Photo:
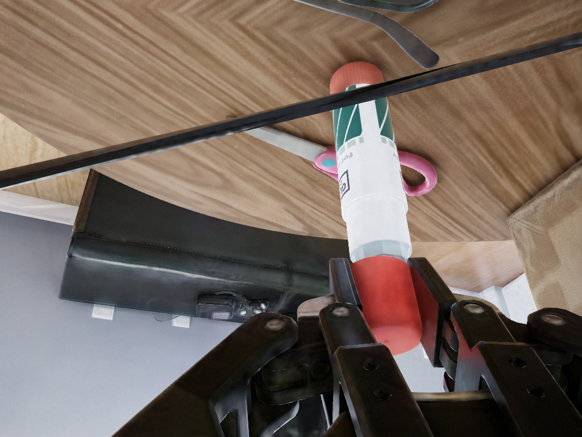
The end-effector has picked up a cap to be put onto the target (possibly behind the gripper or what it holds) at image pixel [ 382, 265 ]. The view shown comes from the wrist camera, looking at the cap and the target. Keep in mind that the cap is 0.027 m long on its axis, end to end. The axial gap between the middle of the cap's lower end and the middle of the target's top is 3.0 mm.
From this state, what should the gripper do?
Tilt the cap's rear end 9° farther from the camera, pivoting on its leading end. Shift the cap 3 mm right and 3 mm closer to the camera. Then push it straight on.
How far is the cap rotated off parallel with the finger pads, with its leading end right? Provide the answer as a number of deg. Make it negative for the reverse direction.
0
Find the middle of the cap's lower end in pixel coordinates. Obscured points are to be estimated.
(375, 276)
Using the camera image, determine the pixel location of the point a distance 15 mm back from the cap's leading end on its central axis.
(381, 311)
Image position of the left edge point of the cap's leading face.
(341, 281)
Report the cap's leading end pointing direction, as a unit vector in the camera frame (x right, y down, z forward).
[-0.01, -0.74, 0.67]
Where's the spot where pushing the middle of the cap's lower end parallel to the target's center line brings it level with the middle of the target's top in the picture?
(374, 269)
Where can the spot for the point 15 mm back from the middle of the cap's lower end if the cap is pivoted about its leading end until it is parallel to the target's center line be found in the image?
(380, 314)
